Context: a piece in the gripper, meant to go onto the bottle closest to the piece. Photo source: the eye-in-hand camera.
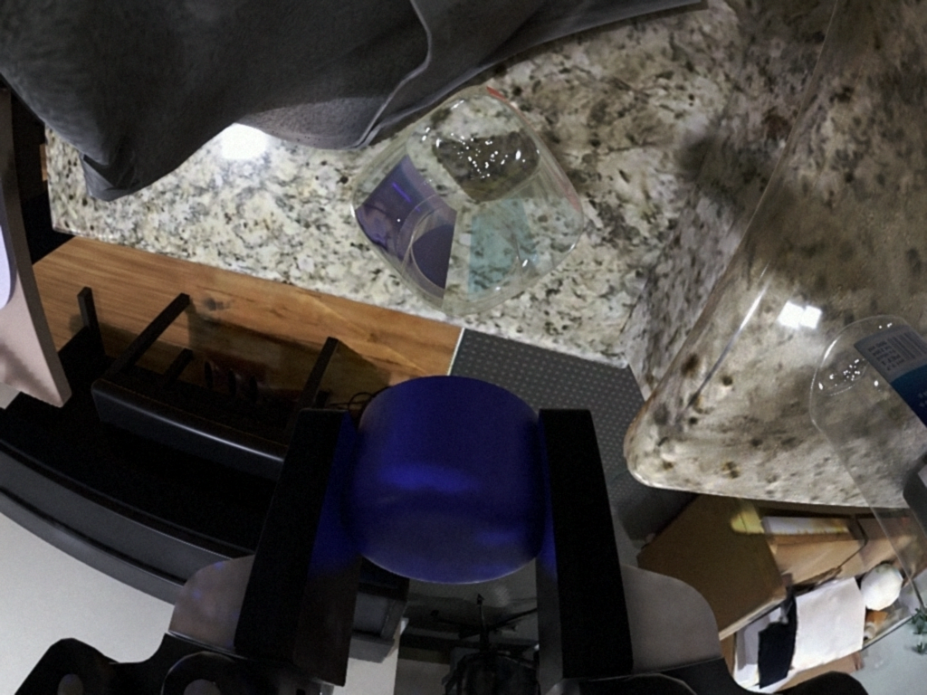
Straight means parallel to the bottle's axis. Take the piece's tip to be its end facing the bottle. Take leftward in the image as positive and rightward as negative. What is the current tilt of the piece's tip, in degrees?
-2°
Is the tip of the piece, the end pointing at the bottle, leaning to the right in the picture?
Yes
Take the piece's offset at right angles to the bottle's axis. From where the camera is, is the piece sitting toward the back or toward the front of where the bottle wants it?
back
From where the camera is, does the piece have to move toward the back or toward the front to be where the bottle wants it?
front
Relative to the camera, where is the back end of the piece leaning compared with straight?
Away from the camera
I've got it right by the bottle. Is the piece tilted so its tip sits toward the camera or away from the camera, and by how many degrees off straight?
Tip toward the camera, 2°
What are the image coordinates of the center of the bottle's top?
(461, 281)
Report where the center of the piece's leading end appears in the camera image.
(451, 444)
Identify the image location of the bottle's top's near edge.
(465, 222)
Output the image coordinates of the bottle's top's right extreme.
(523, 285)
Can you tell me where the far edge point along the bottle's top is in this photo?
(457, 333)
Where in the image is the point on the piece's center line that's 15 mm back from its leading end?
(443, 521)
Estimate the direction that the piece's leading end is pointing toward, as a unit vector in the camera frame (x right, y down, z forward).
[0.06, -0.60, 0.80]
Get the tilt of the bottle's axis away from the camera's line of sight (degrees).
26
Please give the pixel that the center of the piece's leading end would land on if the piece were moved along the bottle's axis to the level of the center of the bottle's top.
(458, 338)
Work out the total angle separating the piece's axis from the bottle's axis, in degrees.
3
